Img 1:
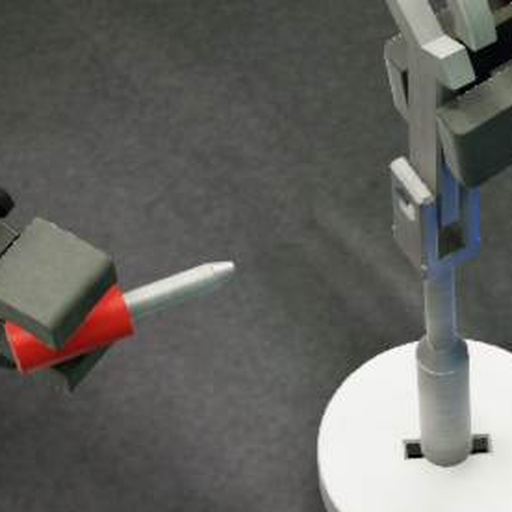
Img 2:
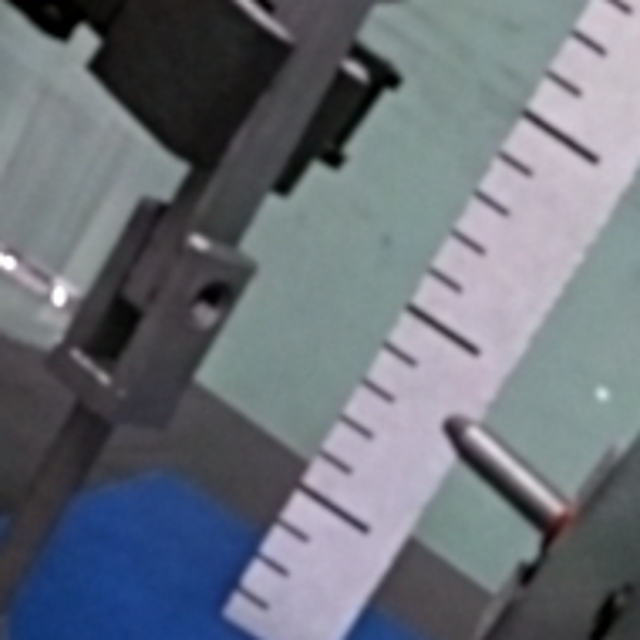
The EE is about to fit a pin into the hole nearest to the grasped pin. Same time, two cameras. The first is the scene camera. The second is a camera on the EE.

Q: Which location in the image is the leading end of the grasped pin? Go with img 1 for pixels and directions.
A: (234, 267)
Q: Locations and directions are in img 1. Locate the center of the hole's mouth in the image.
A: (406, 203)
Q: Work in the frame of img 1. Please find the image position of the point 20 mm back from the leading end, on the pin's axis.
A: (133, 304)
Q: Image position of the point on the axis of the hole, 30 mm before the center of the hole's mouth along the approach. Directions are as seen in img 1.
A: (268, 273)
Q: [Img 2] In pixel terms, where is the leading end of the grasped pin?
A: (449, 421)
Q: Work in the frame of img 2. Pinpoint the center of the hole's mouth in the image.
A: (209, 303)
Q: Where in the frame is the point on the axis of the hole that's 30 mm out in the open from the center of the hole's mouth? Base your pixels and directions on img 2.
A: (375, 441)
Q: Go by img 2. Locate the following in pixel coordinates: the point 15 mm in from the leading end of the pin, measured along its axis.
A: (531, 496)
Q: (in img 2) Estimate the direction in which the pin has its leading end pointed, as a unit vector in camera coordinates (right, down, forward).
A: [-0.65, -0.63, 0.42]
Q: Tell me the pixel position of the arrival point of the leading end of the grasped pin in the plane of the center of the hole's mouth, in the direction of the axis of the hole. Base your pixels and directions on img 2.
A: (240, 252)
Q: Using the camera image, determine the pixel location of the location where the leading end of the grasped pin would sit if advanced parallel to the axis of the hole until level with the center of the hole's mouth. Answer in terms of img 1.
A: (404, 180)
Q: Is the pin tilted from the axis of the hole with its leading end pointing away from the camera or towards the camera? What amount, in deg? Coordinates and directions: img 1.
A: Towards, 6°
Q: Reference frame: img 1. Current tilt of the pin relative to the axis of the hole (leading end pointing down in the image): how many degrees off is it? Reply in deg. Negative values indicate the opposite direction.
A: +7
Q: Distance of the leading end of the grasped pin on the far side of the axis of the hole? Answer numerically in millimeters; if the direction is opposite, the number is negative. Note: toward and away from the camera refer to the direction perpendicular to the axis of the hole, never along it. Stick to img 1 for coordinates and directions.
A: -6
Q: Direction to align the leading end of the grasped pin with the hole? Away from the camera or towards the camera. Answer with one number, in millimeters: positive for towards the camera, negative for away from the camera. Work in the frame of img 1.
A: -6
